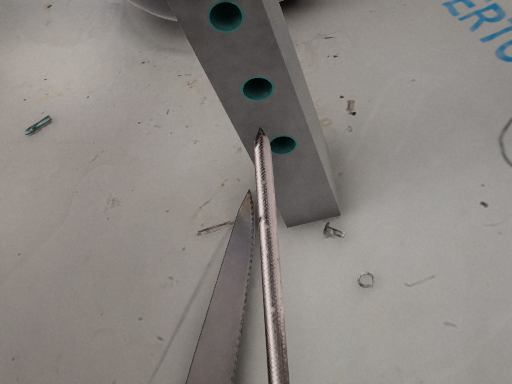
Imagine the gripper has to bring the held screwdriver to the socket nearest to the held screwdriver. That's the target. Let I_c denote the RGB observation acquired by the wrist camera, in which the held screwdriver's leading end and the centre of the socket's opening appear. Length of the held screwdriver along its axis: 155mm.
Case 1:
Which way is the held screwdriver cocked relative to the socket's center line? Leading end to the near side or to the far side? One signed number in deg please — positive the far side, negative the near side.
-13
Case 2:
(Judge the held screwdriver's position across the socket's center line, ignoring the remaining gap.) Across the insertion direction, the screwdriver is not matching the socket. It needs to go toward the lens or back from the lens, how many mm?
Back from the lens, 2.1 mm.
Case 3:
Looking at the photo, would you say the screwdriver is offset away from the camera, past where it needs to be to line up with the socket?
No
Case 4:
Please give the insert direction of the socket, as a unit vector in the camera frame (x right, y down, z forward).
[-0.05, -0.78, 0.63]
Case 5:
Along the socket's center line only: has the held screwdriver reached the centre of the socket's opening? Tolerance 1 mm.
no
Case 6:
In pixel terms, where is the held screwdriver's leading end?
(260, 128)
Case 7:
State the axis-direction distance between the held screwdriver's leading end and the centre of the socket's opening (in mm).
18.6 mm
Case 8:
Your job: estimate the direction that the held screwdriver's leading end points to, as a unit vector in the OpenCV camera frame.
[-0.05, -0.90, 0.43]
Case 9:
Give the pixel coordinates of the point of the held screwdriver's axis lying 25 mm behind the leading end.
(266, 213)
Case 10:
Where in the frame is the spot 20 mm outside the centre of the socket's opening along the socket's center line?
(261, 137)
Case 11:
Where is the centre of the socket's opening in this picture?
(257, 89)
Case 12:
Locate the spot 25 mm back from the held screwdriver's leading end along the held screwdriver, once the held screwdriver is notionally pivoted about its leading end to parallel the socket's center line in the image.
(266, 201)
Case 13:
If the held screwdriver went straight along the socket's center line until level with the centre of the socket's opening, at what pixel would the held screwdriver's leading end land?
(257, 83)
